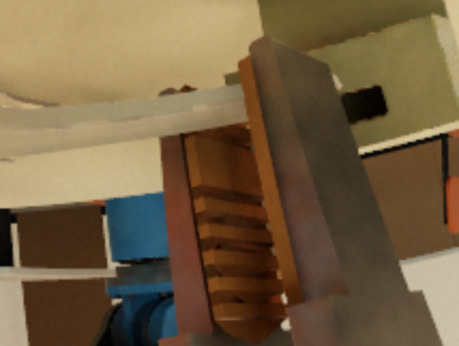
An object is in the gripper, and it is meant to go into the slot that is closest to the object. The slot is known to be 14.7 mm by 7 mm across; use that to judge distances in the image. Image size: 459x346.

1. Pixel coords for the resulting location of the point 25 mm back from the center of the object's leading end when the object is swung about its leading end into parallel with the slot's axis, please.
(291, 91)
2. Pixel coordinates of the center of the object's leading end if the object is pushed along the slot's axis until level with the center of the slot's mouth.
(346, 84)
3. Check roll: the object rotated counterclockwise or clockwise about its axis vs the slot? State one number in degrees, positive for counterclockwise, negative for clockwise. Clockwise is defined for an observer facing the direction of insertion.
18
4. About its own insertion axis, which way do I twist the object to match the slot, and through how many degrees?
Clockwise, through 18 degrees.
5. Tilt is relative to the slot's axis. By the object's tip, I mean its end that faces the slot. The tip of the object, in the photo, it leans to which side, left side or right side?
right
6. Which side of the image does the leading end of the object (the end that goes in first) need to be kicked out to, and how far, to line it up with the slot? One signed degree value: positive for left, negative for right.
11°
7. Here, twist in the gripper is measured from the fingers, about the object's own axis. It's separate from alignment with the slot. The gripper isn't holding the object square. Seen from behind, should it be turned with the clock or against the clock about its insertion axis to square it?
It should be turned with the clock.
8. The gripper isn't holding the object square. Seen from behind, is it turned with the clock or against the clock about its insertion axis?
It's turned against the clock.
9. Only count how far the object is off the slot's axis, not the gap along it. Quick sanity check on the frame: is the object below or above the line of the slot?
Above
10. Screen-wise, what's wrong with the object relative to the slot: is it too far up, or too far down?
It's too far up on the screen.
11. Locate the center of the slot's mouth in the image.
(351, 108)
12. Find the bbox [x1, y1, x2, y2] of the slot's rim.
[313, 82, 389, 132]
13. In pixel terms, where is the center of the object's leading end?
(334, 85)
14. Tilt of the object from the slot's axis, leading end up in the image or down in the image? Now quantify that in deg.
3 deg up
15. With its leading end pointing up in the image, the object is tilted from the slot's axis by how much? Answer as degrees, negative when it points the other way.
3
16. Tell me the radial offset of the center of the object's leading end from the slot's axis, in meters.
0.0052
